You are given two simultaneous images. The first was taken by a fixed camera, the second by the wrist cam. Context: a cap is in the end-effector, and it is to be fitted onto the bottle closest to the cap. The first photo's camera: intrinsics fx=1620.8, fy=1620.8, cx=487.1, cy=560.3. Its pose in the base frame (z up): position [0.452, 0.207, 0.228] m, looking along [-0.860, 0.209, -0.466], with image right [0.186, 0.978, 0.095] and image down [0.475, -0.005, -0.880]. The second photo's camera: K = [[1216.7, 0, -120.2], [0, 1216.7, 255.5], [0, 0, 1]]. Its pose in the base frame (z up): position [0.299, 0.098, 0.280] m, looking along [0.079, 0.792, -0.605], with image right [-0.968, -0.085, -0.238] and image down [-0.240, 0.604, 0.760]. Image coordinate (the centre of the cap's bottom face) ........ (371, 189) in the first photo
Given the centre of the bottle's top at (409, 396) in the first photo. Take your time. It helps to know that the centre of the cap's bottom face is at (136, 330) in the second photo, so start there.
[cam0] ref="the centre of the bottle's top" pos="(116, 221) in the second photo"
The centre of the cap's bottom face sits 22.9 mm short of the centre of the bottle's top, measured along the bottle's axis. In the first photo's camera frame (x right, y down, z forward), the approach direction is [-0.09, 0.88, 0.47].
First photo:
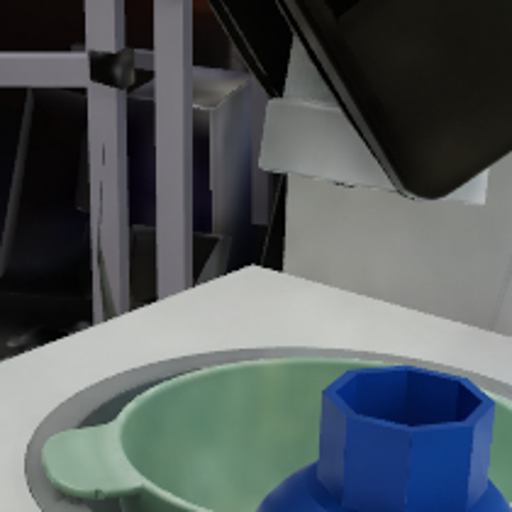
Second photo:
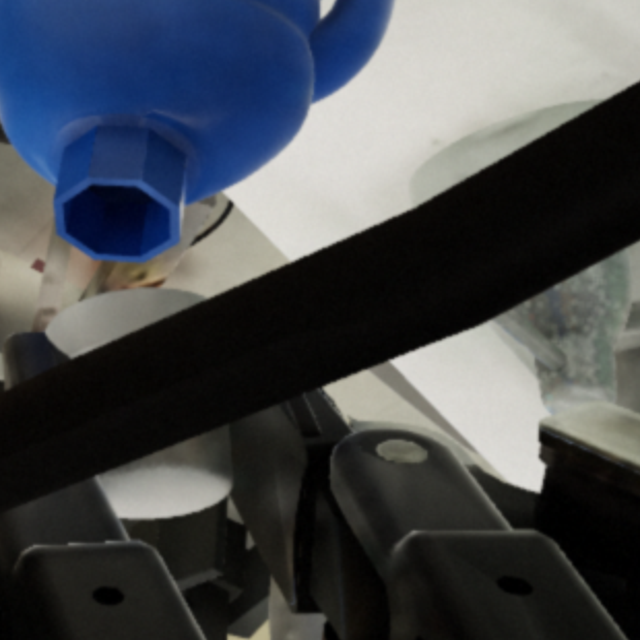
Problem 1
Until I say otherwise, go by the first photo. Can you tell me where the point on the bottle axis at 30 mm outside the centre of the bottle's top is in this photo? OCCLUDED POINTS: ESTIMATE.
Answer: (429, 137)
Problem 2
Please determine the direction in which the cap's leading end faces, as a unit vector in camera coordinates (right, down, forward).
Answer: [-0.15, 0.97, 0.21]
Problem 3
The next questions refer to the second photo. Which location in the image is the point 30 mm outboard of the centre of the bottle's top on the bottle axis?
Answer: (90, 385)
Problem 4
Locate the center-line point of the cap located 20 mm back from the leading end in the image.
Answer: (154, 469)
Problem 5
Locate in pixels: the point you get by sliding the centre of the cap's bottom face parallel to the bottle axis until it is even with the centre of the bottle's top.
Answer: (153, 206)
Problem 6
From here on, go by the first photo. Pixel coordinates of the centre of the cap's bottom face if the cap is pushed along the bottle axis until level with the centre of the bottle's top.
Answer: (359, 381)
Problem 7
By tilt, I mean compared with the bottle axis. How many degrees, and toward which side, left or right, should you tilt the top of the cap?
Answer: 4 degrees, left
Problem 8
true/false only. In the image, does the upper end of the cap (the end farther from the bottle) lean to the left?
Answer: false
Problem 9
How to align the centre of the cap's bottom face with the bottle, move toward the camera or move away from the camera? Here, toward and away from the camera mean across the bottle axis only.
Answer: toward
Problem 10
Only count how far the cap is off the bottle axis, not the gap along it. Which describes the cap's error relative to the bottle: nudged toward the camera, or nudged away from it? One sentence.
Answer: It's nudged away from the camera.
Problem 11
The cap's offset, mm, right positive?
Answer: -6 mm
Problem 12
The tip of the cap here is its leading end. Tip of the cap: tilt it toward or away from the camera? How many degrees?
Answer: Away, 16°
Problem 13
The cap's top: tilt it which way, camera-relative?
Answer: Toward the camera.
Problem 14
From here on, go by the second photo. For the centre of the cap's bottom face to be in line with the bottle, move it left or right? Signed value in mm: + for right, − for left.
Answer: -5
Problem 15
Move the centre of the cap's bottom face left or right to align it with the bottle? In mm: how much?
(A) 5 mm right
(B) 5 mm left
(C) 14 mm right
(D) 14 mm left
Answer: B
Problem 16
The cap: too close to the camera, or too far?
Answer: Too close
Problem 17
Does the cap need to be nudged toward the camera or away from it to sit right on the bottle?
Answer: Away from it
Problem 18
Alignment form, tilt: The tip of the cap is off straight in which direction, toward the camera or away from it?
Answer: The tip is off straight by 9° toward the camera.
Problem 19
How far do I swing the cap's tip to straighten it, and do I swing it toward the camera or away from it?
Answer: 9°, away from the camera
